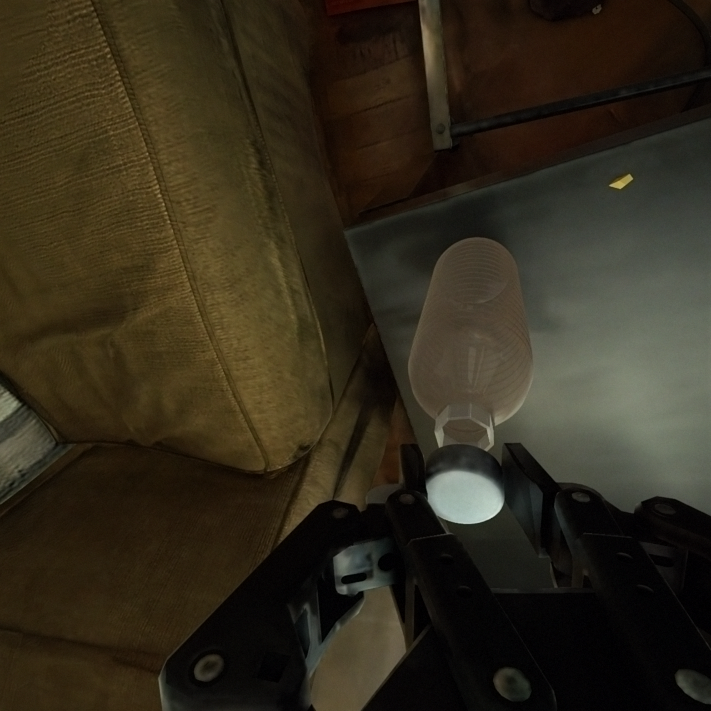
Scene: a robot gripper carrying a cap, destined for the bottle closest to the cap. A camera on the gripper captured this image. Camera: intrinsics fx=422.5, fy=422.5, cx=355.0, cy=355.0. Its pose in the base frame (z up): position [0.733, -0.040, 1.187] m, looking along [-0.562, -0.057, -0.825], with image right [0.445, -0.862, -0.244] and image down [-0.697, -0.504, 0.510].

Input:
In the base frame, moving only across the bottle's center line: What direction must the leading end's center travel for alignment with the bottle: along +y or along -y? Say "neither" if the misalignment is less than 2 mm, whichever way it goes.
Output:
neither
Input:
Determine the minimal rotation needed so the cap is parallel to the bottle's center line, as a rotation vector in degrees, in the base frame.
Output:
[0, 0, 0]
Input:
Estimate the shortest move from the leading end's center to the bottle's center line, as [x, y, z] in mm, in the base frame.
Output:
[1.6, 1.0, 0.0]
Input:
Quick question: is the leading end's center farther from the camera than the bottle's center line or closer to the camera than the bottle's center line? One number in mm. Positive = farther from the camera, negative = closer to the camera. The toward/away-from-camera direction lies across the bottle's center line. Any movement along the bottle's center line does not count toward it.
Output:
1.9
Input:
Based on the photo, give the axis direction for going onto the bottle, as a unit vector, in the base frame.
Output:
[0.00, 0.00, -1.00]
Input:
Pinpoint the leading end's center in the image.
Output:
(462, 472)
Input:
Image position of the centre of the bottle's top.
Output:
(463, 438)
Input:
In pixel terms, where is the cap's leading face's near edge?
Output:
(463, 443)
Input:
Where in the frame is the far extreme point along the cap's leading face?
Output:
(460, 498)
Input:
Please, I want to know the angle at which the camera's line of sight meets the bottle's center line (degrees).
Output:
41.4°
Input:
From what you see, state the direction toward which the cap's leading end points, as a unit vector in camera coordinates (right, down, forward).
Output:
[0.23, -0.51, 0.83]
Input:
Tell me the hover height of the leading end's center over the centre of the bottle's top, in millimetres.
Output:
17.6 mm
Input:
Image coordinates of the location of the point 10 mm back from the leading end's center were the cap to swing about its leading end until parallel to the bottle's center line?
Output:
(461, 492)
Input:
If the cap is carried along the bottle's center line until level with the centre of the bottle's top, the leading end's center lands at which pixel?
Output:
(463, 441)
